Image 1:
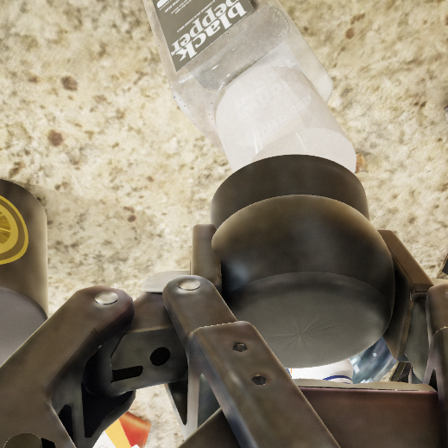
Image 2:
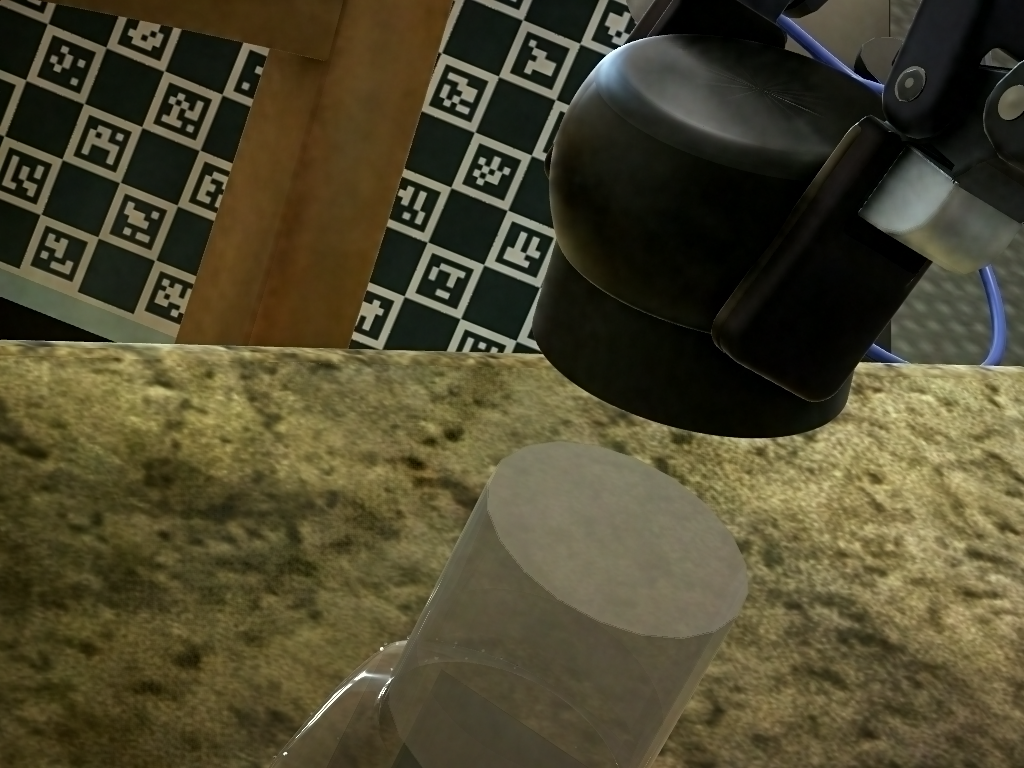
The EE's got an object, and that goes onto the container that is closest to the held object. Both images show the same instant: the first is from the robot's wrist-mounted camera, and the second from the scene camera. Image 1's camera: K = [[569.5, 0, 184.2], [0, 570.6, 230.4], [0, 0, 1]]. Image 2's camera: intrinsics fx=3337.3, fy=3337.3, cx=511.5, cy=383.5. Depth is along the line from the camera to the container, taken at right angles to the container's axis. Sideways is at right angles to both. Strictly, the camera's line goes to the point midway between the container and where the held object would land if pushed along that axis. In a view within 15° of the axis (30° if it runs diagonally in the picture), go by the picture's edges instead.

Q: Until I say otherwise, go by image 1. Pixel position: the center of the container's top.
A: (299, 177)

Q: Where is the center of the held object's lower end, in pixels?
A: (286, 210)

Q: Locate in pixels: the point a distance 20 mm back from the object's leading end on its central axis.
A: (292, 262)

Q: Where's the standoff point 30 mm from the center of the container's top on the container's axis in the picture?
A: (329, 237)

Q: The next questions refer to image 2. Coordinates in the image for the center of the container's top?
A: (618, 536)

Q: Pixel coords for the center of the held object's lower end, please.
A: (690, 358)

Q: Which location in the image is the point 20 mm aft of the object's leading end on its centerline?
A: (721, 237)

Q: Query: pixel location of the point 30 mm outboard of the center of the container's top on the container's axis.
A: (700, 384)

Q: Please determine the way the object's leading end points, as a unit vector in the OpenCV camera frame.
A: [-0.21, 0.87, 0.45]

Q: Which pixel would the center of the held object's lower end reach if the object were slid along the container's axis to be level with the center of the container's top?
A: (627, 476)

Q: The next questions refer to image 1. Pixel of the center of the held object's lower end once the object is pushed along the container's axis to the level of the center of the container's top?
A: (265, 163)

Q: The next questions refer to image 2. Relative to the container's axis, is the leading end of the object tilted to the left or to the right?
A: Right

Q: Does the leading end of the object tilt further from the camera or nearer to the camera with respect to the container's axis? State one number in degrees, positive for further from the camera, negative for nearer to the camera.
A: -6

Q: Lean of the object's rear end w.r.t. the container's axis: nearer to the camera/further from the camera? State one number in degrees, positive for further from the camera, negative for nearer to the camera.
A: 6

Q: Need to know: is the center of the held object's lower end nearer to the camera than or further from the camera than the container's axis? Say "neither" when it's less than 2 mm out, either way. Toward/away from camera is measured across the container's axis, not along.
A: Further

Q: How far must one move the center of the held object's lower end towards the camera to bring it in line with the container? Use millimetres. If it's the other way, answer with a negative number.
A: 15.0

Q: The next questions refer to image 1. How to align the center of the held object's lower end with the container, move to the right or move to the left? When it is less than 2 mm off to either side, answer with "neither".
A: Right

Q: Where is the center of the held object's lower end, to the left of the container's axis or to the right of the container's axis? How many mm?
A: 8.2 mm left
